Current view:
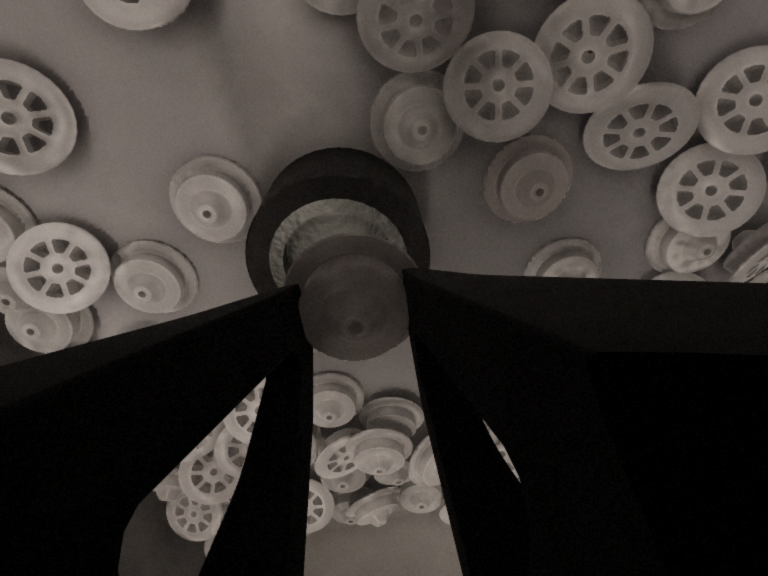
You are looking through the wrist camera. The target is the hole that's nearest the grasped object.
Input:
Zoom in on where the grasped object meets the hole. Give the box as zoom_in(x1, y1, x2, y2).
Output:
zoom_in(160, 80, 560, 480)
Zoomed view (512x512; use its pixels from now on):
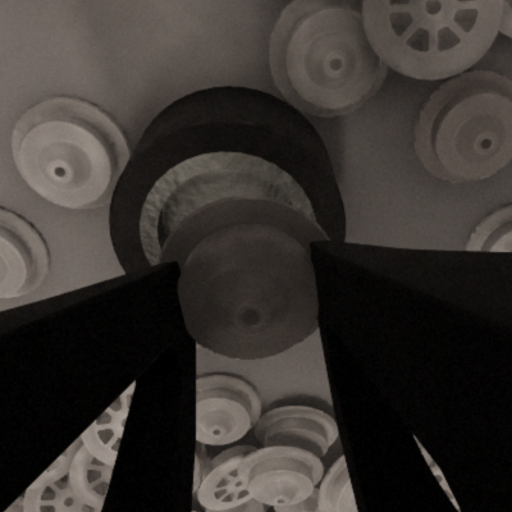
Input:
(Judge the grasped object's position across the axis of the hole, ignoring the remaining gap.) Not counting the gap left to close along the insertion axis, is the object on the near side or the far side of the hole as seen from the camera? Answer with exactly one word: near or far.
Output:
near
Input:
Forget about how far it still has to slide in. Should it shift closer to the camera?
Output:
No
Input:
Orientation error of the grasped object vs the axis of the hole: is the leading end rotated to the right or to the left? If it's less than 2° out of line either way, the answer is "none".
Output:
none
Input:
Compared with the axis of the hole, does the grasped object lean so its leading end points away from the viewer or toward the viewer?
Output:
away
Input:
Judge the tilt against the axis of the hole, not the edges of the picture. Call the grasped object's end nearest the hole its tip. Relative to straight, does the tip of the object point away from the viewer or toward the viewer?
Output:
away
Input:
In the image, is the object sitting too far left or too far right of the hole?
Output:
Right
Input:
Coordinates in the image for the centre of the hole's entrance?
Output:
(229, 236)
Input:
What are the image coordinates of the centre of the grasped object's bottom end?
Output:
(248, 278)
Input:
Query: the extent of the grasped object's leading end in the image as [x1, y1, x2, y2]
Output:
[157, 192, 338, 352]
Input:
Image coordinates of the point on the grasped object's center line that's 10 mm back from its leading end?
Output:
(249, 311)
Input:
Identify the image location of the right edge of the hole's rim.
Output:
(299, 240)
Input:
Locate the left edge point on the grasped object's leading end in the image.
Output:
(156, 274)
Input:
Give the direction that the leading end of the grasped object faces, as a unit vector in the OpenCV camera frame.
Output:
[-0.07, -0.45, 0.89]
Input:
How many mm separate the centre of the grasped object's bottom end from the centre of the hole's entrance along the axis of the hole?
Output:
33.9 mm
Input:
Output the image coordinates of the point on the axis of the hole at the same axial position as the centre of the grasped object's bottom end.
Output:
(220, 333)
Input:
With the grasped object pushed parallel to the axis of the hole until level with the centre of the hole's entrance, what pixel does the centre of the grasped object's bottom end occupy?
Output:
(250, 189)
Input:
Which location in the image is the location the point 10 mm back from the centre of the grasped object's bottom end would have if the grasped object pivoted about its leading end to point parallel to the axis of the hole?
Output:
(248, 316)
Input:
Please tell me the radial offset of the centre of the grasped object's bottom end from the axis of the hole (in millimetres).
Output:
12.0
